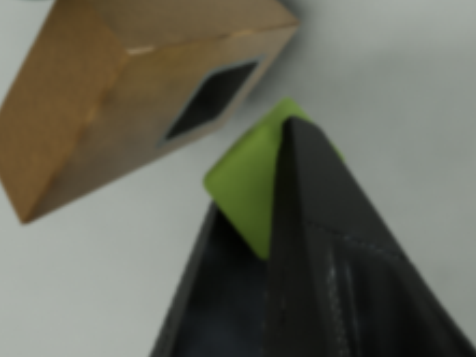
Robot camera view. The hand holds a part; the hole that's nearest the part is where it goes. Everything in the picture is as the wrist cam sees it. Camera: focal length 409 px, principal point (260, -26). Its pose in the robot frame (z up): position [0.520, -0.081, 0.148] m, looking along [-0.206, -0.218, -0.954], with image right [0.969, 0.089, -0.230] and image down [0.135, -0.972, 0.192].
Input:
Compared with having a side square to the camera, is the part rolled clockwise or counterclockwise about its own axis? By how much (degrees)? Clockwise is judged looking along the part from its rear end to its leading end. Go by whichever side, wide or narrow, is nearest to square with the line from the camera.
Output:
31° counterclockwise
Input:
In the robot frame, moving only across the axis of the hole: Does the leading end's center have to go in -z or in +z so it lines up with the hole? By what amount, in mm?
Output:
3.1 mm -z
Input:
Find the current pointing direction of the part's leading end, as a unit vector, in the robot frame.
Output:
[-0.79, 0.59, -0.18]
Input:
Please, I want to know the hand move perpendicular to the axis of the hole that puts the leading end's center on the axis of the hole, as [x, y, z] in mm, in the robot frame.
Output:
[-0.3, -3.2, -3.1]
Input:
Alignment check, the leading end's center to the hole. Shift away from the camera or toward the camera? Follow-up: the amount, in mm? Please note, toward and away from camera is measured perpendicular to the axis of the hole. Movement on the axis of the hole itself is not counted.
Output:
Can't tell exactly from this view: probably between 2.0 mm toward and 8.0 mm away. A closer look or another angle would help.
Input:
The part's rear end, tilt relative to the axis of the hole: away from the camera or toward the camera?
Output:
Away
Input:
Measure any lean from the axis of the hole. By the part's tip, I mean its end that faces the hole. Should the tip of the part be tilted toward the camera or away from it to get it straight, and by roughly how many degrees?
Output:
Away from the camera, 14°
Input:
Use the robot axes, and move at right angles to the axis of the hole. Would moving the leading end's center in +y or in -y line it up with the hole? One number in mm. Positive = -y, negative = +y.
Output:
3.2
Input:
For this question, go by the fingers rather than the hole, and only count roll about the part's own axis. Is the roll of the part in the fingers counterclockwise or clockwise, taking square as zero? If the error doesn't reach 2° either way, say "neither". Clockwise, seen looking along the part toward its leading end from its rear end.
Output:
Clockwise
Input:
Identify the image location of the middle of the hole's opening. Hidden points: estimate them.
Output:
(214, 98)
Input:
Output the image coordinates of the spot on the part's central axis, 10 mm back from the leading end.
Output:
(269, 161)
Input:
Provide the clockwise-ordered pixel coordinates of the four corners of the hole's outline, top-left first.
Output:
(209, 74), (261, 59), (218, 117), (161, 142)
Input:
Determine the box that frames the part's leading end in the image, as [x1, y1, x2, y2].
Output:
[196, 91, 288, 183]
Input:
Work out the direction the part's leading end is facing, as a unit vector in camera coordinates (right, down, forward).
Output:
[-0.67, -0.71, 0.20]
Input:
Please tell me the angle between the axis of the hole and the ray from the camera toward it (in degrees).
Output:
73
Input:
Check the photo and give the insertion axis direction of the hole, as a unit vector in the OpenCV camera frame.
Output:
[-0.67, -0.61, 0.42]
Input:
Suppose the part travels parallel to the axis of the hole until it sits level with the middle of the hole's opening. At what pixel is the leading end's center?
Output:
(212, 94)
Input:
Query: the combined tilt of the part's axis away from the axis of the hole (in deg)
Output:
14
